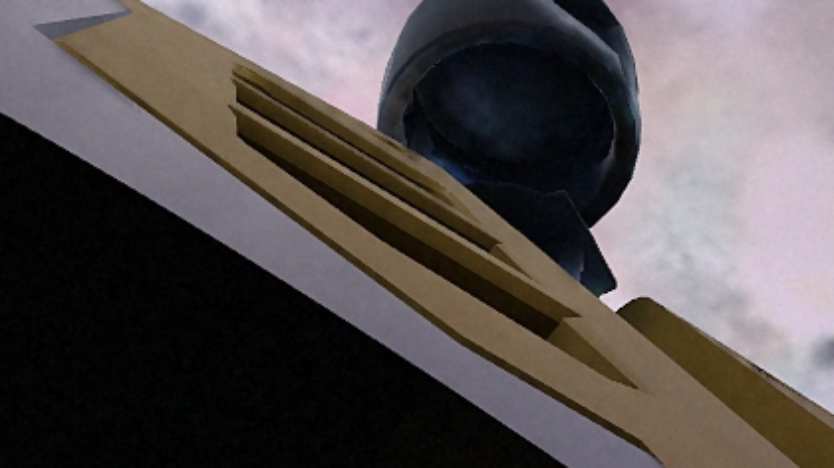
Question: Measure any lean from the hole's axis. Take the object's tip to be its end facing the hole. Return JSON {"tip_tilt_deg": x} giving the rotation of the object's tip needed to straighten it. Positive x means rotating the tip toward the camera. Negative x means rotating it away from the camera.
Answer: {"tip_tilt_deg": -6}
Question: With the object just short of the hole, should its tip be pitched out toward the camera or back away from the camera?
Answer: Back away from the camera
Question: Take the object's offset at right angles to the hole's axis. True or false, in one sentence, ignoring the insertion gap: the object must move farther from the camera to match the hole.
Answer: False, it must not move farther from the camera.
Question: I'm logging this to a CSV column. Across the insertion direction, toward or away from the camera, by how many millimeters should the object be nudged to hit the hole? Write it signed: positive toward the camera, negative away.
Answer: 7.7
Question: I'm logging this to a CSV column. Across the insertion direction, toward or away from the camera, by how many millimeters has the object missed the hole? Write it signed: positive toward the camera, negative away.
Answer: -7.7
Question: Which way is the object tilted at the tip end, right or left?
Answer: Right
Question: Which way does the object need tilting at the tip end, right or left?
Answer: Left
